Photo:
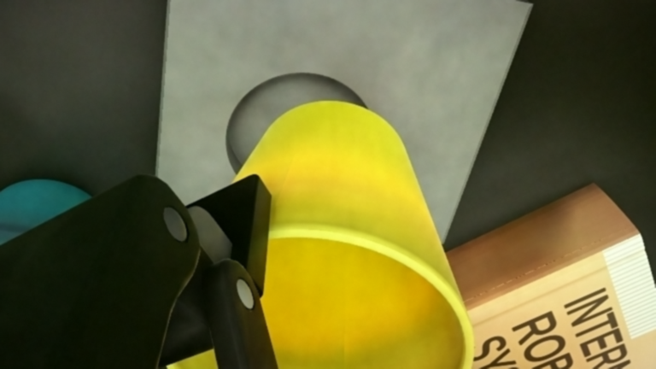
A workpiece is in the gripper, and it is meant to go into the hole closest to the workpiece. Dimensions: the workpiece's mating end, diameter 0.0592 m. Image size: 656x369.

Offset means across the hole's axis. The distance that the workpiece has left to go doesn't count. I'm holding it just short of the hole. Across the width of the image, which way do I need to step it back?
To the left.
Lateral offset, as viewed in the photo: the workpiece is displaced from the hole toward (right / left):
Right
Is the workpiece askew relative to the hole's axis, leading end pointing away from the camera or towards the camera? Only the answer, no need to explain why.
towards
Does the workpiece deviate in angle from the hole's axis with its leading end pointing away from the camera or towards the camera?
towards
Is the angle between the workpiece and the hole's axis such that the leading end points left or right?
right
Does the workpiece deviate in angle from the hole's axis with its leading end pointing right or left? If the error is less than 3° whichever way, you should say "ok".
right
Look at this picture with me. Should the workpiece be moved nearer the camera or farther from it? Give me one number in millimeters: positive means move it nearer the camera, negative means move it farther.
+1.9 mm
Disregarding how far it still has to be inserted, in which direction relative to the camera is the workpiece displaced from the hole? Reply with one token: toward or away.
away
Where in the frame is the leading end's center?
[332, 165]
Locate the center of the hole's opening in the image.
[301, 143]
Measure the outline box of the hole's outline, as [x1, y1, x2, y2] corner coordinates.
[225, 73, 375, 205]
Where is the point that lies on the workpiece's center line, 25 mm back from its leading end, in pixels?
[327, 205]
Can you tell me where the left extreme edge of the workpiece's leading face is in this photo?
[260, 171]
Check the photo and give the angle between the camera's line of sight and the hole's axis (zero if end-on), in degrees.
26.1
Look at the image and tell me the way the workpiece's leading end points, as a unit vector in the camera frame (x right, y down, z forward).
[0.07, -0.56, 0.82]
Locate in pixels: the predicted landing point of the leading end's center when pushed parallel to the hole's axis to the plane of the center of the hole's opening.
[327, 143]
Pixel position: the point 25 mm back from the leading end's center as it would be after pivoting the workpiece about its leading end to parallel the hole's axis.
[340, 201]
